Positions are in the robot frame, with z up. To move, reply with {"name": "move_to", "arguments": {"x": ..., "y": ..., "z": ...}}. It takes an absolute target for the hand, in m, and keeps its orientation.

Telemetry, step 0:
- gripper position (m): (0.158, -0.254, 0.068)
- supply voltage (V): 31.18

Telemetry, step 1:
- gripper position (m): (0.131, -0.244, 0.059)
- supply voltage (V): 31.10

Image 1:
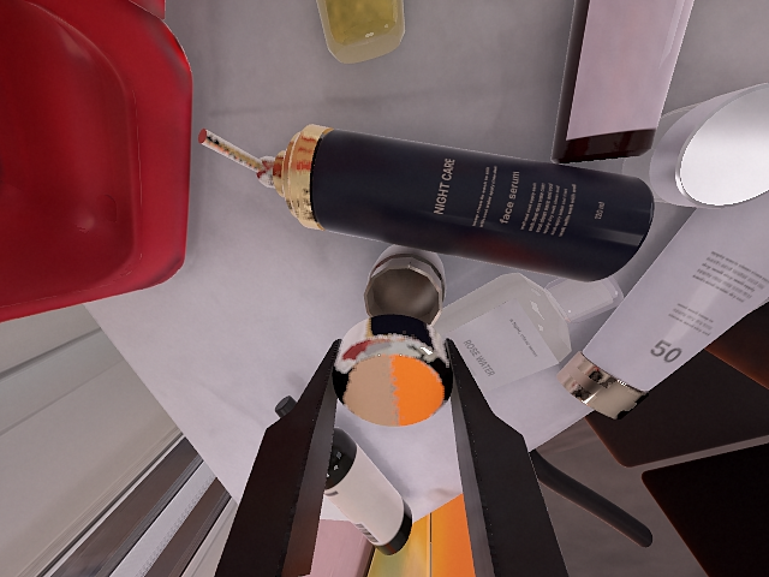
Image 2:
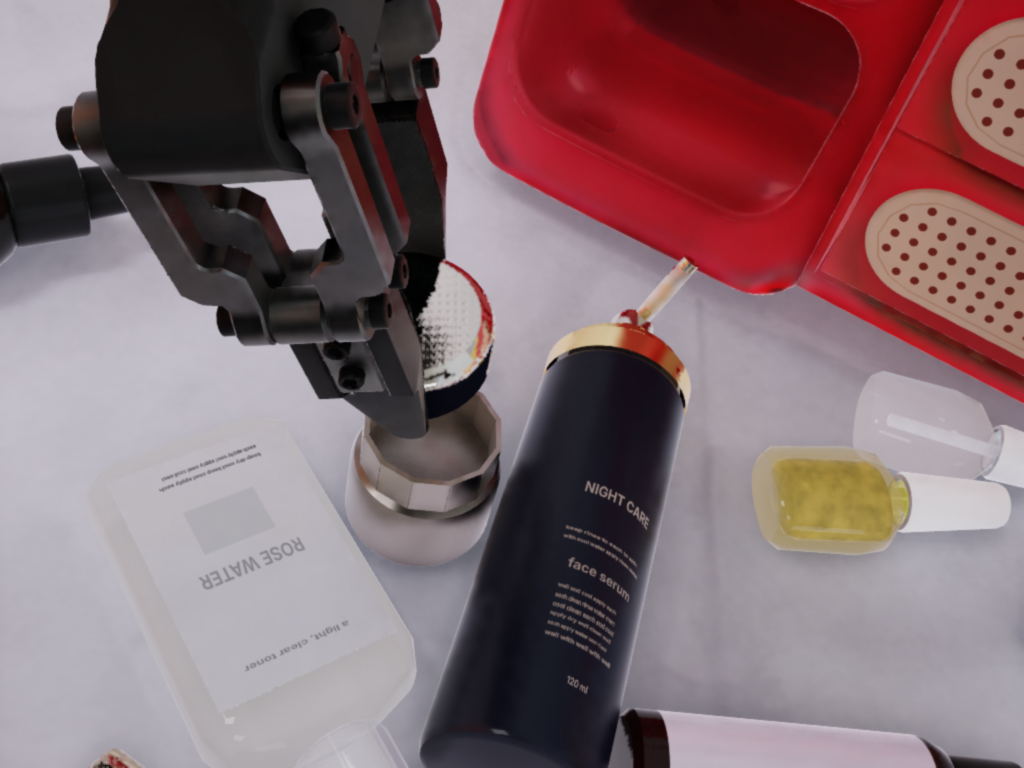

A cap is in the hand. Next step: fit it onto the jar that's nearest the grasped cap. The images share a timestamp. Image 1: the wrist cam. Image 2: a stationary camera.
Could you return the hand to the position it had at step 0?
{"name": "move_to", "arguments": {"x": 0.158, "y": -0.254, "z": 0.068}}
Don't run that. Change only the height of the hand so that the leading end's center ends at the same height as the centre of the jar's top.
{"name": "move_to", "arguments": {"x": 0.131, "y": -0.244, "z": 0.032}}
